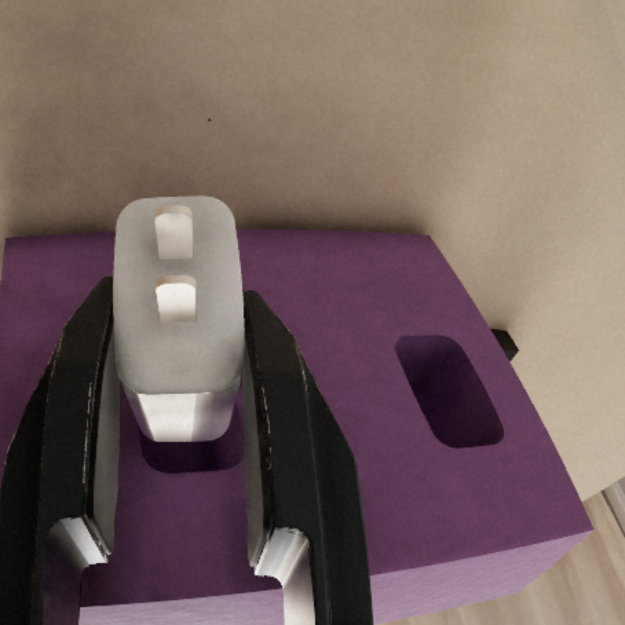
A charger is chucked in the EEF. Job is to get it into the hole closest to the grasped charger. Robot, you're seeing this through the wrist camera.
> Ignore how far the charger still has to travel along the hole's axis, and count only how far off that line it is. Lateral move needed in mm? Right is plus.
2.0 mm
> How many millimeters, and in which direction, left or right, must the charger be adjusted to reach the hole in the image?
2.0 mm, right
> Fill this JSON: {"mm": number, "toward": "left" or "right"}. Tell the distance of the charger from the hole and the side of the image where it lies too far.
{"mm": 2.0, "toward": "left"}
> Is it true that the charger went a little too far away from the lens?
Yes
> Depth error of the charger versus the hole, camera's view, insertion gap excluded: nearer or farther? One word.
farther
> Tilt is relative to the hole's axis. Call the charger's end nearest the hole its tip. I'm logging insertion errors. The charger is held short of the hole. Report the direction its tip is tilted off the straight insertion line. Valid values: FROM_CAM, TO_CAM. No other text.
FROM_CAM
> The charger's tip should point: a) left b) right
a
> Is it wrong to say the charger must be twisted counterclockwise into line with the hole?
No
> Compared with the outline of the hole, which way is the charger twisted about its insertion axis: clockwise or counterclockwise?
It's twisted clockwise.
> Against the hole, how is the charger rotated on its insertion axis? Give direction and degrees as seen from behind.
Clockwise 6°
